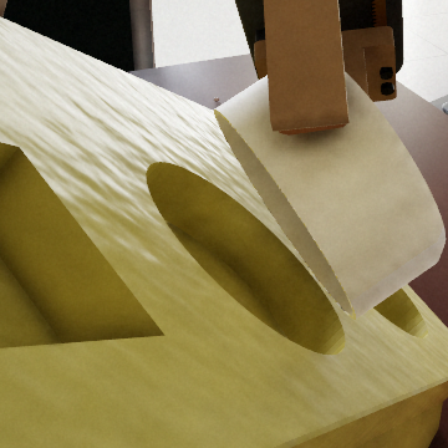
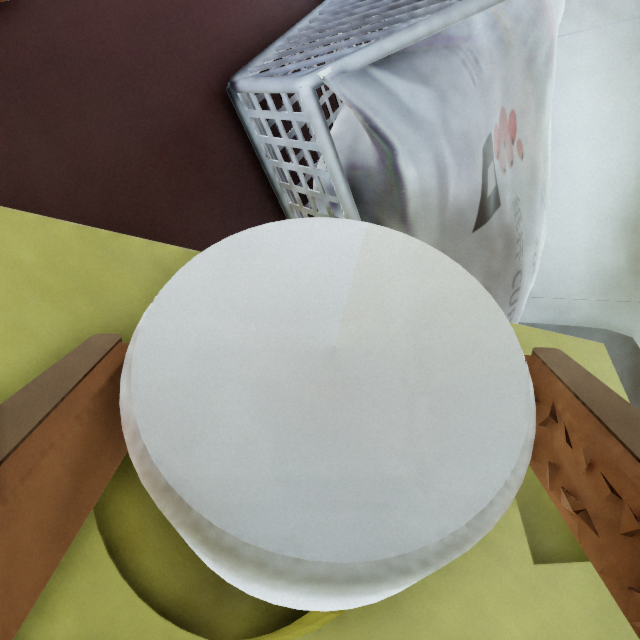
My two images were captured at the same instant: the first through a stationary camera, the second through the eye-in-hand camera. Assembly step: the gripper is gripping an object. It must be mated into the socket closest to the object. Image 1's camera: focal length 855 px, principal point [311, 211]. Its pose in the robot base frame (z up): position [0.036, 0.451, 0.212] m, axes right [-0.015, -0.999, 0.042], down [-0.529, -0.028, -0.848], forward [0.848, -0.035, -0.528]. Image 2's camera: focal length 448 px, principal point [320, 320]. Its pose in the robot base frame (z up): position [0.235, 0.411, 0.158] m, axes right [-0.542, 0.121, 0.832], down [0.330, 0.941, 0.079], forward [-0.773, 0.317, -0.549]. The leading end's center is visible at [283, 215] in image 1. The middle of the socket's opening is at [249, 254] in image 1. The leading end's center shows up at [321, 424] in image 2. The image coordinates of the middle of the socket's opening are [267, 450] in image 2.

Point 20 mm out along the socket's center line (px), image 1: [314, 188]
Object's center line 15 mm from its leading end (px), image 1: [343, 175]
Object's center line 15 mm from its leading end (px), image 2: [328, 378]
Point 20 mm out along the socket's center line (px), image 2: [312, 412]
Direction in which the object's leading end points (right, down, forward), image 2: [-0.07, 0.60, 0.79]
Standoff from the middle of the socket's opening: 12 mm
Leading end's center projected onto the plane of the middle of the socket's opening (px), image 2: [293, 445]
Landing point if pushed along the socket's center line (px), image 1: [243, 257]
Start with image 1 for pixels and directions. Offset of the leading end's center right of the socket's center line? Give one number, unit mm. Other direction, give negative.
-1
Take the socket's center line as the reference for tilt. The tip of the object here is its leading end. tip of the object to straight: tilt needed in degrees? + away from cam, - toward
+17°
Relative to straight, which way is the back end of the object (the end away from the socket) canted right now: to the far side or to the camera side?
Far side
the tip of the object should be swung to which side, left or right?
right
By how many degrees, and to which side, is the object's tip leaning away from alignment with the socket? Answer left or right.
12 degrees, left
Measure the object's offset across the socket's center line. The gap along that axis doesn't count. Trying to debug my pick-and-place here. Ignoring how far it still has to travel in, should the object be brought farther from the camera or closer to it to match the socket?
Farther
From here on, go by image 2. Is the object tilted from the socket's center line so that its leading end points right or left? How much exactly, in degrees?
21° right
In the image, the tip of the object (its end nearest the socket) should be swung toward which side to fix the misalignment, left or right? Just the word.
left
